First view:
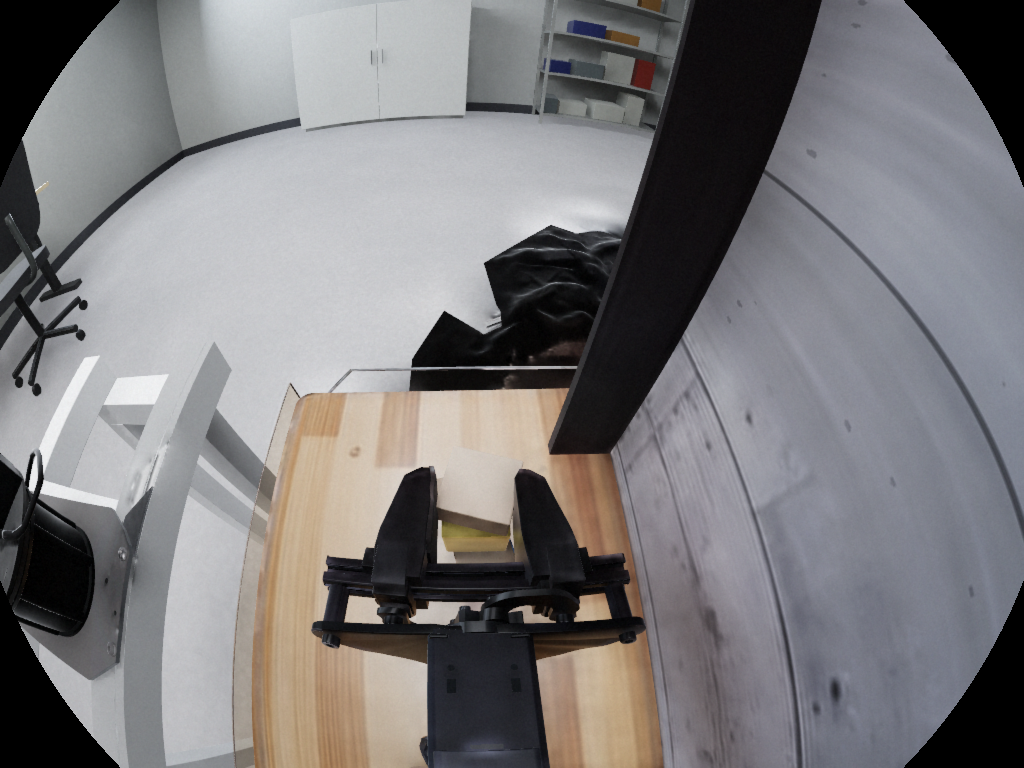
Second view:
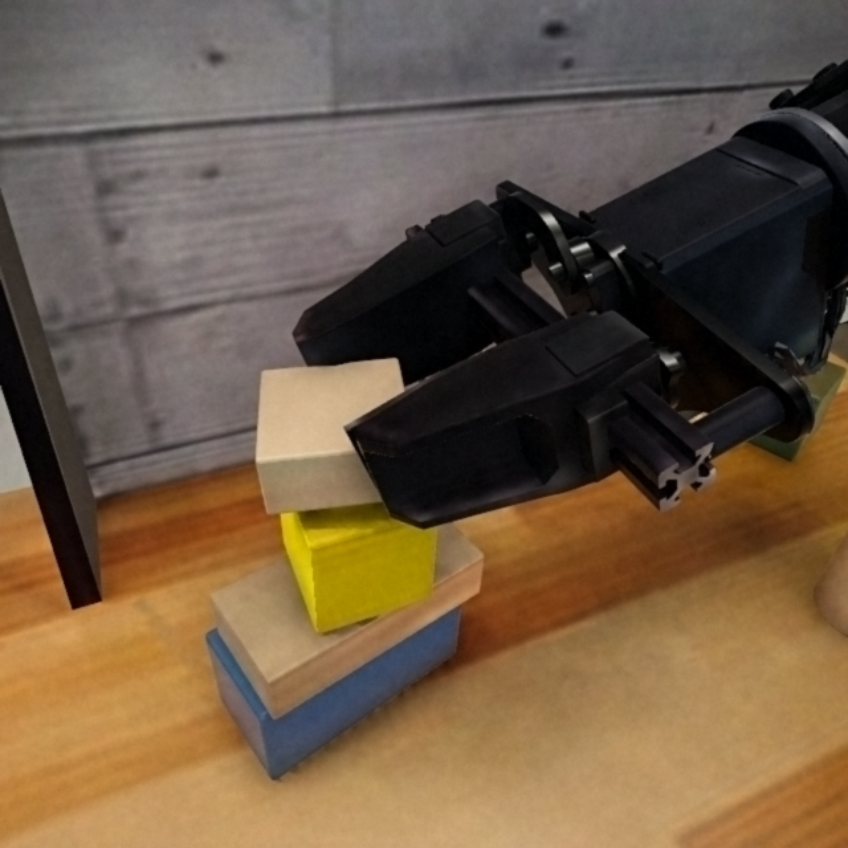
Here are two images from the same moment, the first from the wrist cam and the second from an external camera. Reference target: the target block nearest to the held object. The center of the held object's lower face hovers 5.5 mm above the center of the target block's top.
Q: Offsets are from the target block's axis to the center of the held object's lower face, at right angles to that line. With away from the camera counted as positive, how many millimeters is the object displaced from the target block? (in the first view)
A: 2.2 mm
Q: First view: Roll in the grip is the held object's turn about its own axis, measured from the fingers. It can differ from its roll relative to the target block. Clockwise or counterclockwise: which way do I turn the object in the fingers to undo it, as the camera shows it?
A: counterclockwise
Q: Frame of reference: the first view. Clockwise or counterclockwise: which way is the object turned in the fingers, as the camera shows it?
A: clockwise
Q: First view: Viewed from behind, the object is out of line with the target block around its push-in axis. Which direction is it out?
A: Clockwise
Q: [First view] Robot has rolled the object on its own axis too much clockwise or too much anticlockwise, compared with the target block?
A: clockwise
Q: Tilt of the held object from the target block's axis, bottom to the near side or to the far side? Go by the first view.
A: Near side
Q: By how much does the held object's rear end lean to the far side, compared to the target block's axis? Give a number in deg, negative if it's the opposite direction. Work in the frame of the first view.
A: 3
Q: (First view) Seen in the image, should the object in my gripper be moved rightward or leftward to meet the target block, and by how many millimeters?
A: Leftward, 1.6 mm
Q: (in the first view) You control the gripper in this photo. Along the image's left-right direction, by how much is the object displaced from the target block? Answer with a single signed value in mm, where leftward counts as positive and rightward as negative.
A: -1.6 mm
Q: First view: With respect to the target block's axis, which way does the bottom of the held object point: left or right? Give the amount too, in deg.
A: Left, 1°
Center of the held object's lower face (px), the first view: (479, 497)
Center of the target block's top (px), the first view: (475, 506)
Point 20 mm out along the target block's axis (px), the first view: (475, 489)
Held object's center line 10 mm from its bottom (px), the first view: (480, 487)
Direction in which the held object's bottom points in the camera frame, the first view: [-0.10, 0.66, 0.74]
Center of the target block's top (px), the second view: (352, 480)
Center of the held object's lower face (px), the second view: (339, 458)
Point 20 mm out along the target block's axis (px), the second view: (350, 404)
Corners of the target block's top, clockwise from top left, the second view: (271, 453), (389, 426), (440, 510), (308, 547)
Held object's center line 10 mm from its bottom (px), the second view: (334, 420)
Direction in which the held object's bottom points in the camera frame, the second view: [0.02, 0.79, 0.62]
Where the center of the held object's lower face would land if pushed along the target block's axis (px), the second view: (340, 477)
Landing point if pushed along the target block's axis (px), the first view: (479, 502)
